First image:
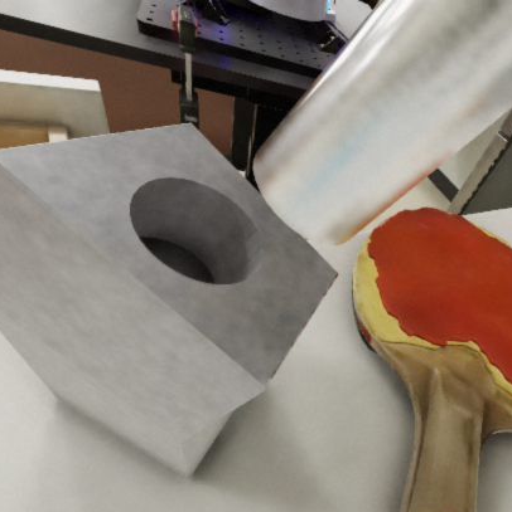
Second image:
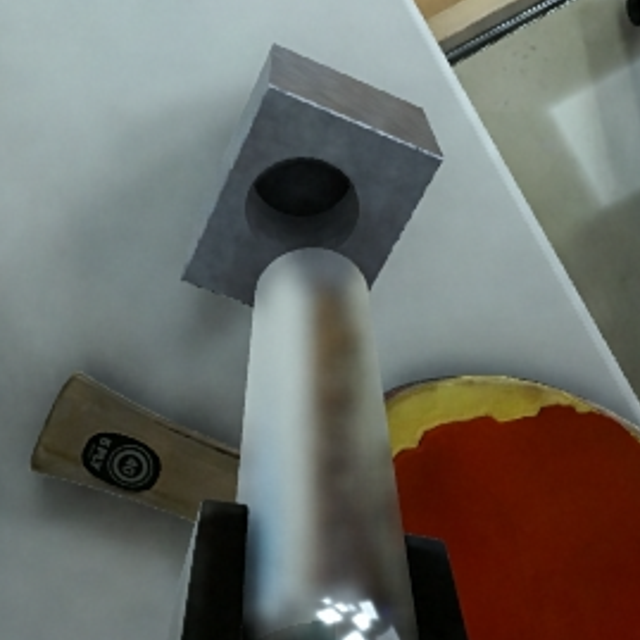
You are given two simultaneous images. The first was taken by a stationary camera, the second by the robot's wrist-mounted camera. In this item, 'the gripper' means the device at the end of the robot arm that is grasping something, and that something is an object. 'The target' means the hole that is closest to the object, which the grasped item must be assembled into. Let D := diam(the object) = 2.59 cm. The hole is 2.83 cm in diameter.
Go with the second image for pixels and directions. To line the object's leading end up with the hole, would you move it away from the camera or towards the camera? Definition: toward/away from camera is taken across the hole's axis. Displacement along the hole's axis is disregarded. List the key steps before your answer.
The second image: leading end at (311, 293), hole at (302, 209)
The first image: leading end at (303, 199), hole at (205, 229)
Let g be the gap along the axis, d the offset away from the second image's camera, and s the offset to the right in the second image
s ≈ 1.9 mm
In the second image it looks 19.3 mm out along the axis: 0.45 g + 0.89 d - 0.01 s = 19.3
In the first image it looks 17.1 mm out along the axis: 0.73 g + 0.13 d + 0.67 s = 17.1
Solving: g = 19.6 mm, d = 11.8 mm
Final answer: Towards
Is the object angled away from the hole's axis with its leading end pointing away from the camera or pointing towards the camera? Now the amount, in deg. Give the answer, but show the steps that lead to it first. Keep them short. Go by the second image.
Leading end at (311, 293)
50 mm back along its center line: (316, 455)
If it were straight, that would be at (315, 453)
The difference has a component of 2.1 px away from the camera
At about 4.45 px/mm, that's 2.1 / 4.45 = 0.5 mm
Its tail end leans asin(0.5 / 50) = 1° that way, so its leading end points towards the camera
Final answer: Towards, 1°
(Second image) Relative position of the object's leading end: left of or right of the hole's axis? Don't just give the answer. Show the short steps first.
Leading end at (311, 293), hole at (302, 209)
Gap along the axis ≈ 19.5 mm
Pushed straight in, it lands at (310, 250)
Its miss has a component of 7.6 px right
Scale that way ≈ 3.99 px/mm
Offset = 7.6 / 3.99 = 1.9 mm
Final answer: Right
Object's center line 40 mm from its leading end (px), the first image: (456, 49)
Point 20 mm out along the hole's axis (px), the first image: (254, 169)
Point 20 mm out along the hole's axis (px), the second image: (302, 250)
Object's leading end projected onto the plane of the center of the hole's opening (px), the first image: (254, 248)
